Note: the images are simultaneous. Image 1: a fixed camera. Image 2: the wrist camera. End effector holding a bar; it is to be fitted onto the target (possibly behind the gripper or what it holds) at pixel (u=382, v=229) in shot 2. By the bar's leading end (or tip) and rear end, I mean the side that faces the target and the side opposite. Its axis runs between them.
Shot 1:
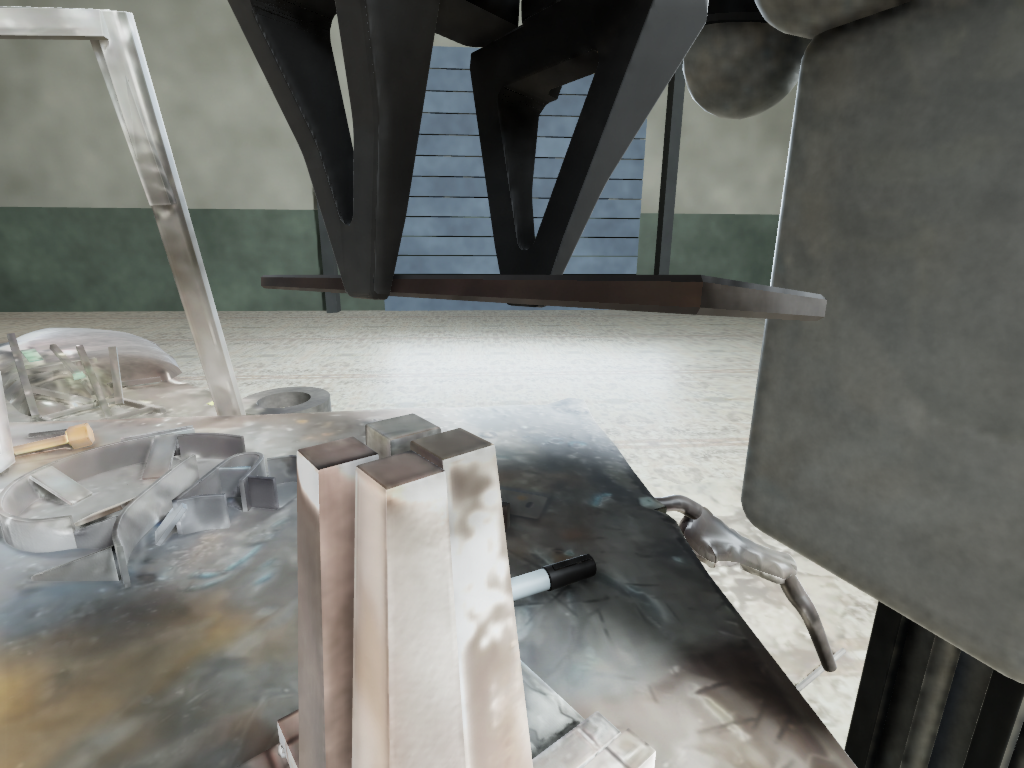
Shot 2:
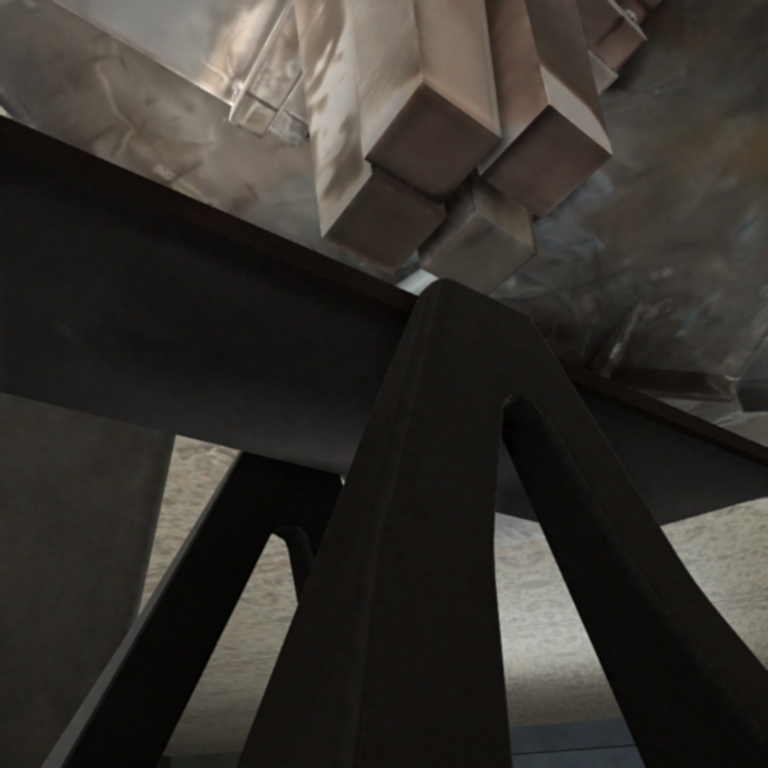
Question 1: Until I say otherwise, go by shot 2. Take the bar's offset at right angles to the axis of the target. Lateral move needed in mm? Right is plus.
1.8 mm
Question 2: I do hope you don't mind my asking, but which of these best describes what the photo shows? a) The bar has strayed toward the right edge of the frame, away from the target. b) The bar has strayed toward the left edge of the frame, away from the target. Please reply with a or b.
b
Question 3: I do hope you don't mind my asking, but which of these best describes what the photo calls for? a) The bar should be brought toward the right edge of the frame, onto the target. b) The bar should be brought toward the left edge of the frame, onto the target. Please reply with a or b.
a
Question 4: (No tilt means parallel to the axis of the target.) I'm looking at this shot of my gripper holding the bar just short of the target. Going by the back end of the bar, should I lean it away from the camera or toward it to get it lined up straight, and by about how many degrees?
Toward the camera, 8°
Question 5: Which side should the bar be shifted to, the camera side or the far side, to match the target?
The far side, 1.7 mm.
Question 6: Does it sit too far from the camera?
No.
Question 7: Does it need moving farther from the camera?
Yes.
